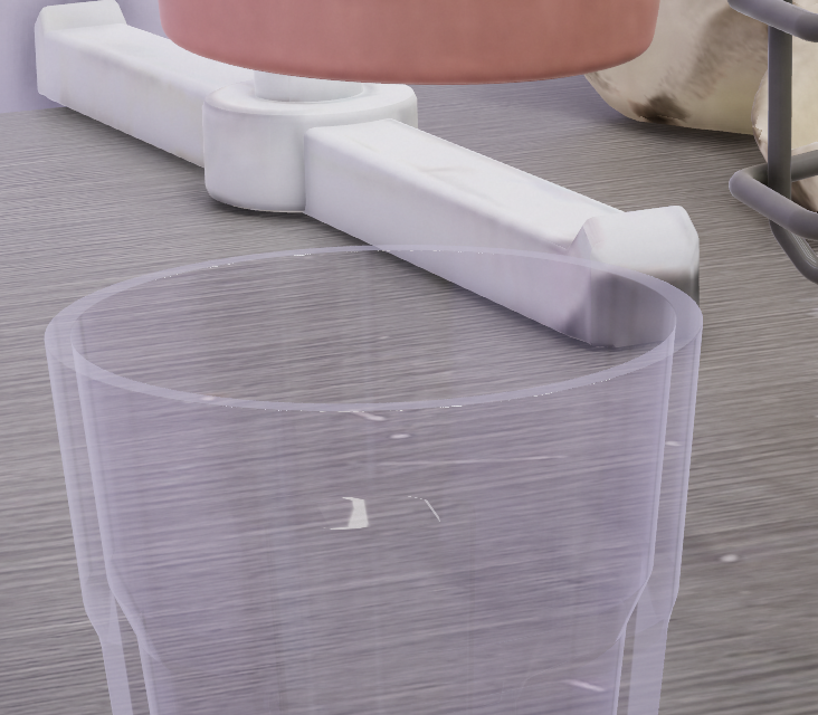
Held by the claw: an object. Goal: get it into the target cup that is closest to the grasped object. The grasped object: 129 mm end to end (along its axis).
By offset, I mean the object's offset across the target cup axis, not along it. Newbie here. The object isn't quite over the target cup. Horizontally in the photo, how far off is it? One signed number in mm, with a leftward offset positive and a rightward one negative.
-5.2 mm
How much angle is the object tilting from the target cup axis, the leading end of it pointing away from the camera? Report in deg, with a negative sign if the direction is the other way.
0.1
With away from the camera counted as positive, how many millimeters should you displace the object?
1.0 mm
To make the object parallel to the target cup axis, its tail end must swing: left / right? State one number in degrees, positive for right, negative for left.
-3.3
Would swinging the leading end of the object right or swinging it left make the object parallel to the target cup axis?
right
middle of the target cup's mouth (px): (372, 320)
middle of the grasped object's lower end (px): (406, 47)
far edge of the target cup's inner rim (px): (371, 250)
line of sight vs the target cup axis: 75.5°
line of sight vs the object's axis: 80.0°
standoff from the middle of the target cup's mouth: 35.2 mm
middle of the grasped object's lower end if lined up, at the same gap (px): (364, 47)
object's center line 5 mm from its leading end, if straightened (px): (405, 7)
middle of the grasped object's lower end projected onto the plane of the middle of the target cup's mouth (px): (413, 321)
